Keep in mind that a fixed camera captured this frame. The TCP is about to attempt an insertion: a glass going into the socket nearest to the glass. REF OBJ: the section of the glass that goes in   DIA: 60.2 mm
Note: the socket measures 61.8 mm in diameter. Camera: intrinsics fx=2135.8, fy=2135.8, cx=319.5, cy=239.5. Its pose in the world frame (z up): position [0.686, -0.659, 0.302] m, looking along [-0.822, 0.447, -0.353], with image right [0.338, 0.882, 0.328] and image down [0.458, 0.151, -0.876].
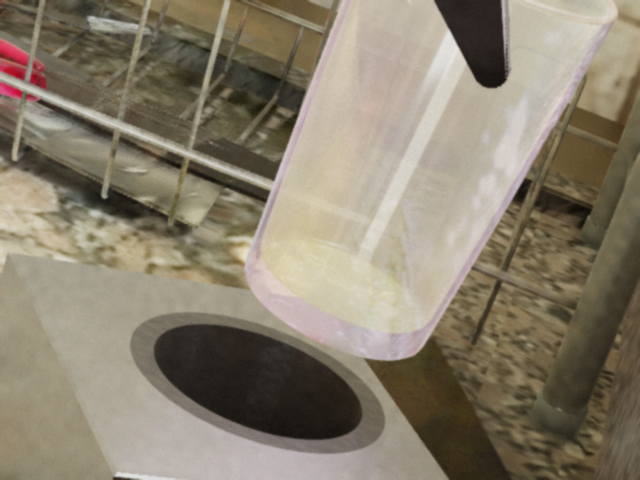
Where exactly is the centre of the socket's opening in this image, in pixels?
(258, 379)
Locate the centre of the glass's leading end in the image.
(331, 308)
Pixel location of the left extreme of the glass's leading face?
(243, 268)
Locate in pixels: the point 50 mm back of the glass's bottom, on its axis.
(405, 155)
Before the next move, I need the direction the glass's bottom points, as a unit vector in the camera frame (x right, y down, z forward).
[-0.40, 0.85, 0.36]
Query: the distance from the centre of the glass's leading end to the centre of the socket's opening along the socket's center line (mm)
25.1 mm
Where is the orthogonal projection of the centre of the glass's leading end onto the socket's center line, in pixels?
(287, 302)
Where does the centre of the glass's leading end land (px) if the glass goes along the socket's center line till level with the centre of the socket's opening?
(302, 384)
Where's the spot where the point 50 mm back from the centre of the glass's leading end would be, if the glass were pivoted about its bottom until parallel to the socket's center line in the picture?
(392, 150)
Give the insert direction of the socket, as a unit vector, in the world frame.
[0.00, 0.00, -1.00]
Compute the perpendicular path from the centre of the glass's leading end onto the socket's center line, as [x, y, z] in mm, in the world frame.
[0.6, -14.2, 0.0]
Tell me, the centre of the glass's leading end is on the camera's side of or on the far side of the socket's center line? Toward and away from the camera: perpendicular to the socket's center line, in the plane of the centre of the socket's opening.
Far side
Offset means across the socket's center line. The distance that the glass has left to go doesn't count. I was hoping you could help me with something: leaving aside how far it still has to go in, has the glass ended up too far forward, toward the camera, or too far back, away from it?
back
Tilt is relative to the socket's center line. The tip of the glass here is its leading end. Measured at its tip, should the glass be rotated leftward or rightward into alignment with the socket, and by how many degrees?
Rightward, 4°
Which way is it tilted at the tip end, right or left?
left
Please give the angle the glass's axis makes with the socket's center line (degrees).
4°
